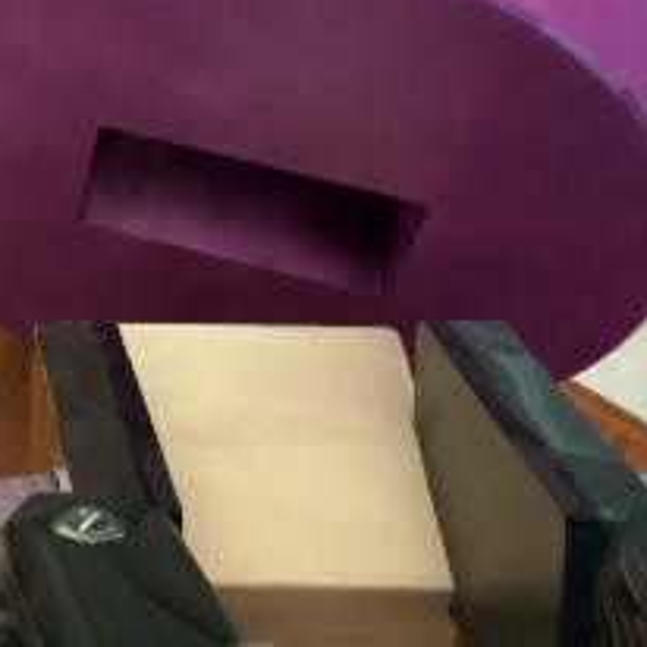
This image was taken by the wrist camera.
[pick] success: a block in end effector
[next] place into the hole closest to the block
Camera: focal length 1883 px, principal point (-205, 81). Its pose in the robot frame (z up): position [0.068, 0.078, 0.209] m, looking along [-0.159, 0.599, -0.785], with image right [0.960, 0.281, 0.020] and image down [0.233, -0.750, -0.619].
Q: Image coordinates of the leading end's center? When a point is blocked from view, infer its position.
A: (228, 371)

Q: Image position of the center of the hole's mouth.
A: (245, 213)

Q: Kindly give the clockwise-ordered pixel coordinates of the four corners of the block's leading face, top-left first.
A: (80, 319), (398, 323), (369, 421), (68, 417)

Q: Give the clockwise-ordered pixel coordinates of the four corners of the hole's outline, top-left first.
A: (99, 124), (432, 205), (384, 298), (75, 220)

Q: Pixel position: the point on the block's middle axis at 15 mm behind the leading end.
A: (252, 500)

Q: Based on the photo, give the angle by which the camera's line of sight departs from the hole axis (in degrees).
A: 53.5

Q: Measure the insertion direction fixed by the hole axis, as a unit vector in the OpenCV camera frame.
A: [0.28, -0.75, 0.60]

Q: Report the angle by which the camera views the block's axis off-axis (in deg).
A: 50.8

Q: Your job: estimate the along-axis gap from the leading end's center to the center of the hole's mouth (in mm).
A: 13.4

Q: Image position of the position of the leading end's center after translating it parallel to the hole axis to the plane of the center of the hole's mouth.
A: (247, 259)

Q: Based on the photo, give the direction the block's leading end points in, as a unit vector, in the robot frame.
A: [-0.24, 0.95, -0.18]

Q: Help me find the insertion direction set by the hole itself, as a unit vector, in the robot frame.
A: [0.00, 1.00, 0.00]

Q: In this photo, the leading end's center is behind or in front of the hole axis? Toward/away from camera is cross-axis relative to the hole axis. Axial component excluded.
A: Behind

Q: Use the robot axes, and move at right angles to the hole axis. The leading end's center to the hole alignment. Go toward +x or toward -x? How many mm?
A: 1.8 mm -x

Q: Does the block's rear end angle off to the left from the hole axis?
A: No

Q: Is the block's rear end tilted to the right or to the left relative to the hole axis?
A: Right

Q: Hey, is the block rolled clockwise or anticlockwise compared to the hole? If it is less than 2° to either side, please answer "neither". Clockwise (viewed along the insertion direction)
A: Anticlockwise

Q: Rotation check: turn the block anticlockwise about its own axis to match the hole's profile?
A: No

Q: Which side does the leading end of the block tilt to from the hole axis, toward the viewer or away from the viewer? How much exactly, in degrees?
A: 9.1° away

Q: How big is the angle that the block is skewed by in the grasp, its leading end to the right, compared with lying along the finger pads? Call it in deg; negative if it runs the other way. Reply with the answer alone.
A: 0.0

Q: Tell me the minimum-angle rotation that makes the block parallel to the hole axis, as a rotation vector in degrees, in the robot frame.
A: [11, 0, -14]

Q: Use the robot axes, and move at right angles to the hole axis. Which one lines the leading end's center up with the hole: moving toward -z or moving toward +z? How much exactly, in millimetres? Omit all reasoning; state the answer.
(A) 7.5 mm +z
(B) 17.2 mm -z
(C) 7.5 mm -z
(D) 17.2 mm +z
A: A
